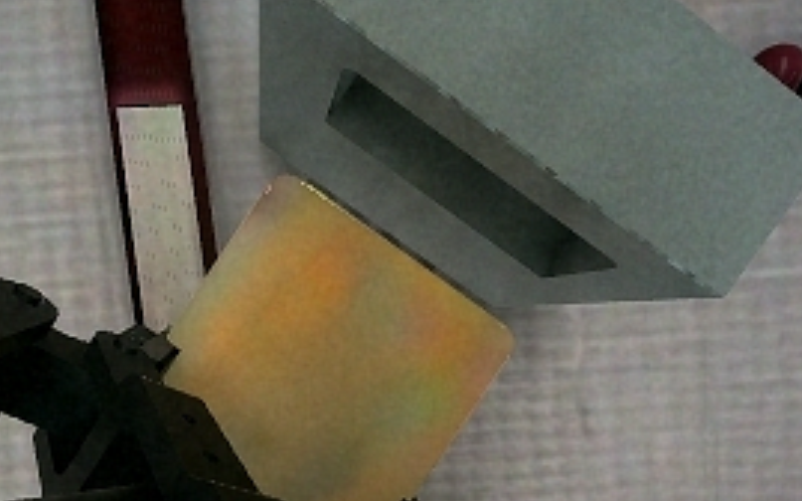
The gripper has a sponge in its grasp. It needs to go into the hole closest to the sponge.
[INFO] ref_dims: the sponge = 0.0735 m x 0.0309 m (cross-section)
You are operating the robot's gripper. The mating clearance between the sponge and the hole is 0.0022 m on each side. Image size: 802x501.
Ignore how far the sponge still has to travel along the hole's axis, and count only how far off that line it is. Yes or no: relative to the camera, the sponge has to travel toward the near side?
Yes

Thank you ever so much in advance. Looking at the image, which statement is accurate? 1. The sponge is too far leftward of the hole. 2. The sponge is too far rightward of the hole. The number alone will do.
1

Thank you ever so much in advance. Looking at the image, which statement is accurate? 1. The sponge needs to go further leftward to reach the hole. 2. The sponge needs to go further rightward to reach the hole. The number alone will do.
2

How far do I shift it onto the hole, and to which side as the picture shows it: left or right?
4 mm to the right
